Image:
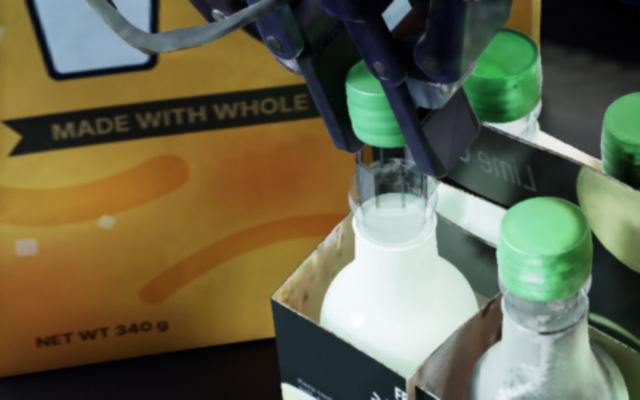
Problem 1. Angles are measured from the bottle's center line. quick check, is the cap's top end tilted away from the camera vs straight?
yes
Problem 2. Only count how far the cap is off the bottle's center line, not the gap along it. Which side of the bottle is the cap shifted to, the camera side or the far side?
The far side, 1 mm.
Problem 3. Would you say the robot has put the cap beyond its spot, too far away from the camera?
Yes
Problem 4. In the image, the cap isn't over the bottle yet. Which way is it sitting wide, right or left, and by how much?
Right, 2 mm
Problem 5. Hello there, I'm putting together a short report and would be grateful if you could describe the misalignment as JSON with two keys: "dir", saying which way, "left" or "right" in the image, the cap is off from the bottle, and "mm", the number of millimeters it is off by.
{"dir": "right", "mm": 2}
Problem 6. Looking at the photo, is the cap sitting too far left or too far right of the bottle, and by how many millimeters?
Too far right, 2 mm
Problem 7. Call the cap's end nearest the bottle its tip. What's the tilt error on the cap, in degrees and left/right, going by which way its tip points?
6° right
